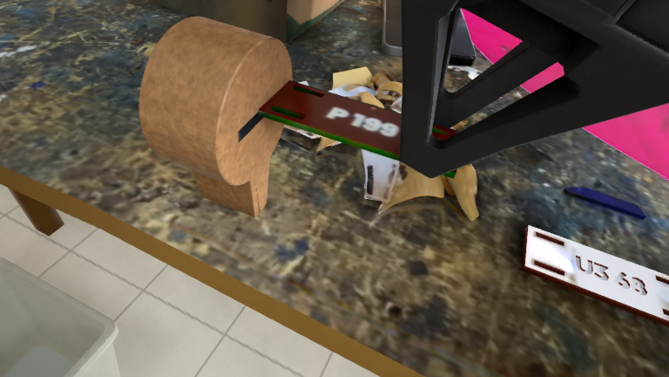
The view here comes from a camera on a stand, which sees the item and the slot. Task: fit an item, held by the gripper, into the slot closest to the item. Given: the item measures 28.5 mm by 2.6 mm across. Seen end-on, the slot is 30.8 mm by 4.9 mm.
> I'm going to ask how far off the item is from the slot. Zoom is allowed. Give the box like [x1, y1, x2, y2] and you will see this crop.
[180, 0, 440, 260]
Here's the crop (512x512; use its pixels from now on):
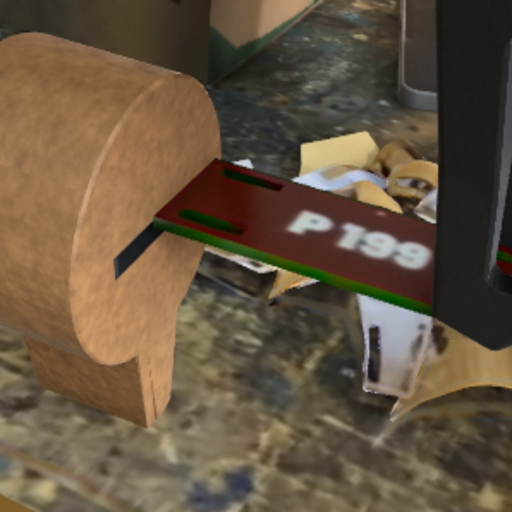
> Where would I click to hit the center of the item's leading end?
[186, 190]
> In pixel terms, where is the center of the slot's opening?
[157, 227]
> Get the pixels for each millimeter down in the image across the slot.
4.9
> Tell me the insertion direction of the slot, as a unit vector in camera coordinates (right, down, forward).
[-0.92, -0.33, 0.19]
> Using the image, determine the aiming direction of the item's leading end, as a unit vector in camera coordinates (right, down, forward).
[-0.93, -0.32, 0.20]
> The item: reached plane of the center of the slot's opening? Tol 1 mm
yes
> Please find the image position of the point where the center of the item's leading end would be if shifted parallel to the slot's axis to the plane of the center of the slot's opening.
[185, 190]
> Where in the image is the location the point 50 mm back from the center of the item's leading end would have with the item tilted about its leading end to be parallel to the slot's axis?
[405, 261]
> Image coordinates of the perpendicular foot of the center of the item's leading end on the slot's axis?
[158, 227]
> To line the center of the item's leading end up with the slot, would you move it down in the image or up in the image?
down
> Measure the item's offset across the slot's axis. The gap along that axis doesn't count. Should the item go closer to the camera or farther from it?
Closer
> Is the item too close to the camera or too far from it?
Too far
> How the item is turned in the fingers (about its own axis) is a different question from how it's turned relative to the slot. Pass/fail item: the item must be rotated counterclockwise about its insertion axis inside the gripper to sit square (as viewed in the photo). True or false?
True
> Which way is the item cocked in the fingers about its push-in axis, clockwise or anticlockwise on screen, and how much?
clockwise, 2°
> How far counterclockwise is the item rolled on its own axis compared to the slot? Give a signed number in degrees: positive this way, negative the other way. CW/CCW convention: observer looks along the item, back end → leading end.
-1
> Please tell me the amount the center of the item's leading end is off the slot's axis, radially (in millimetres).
12.6 mm
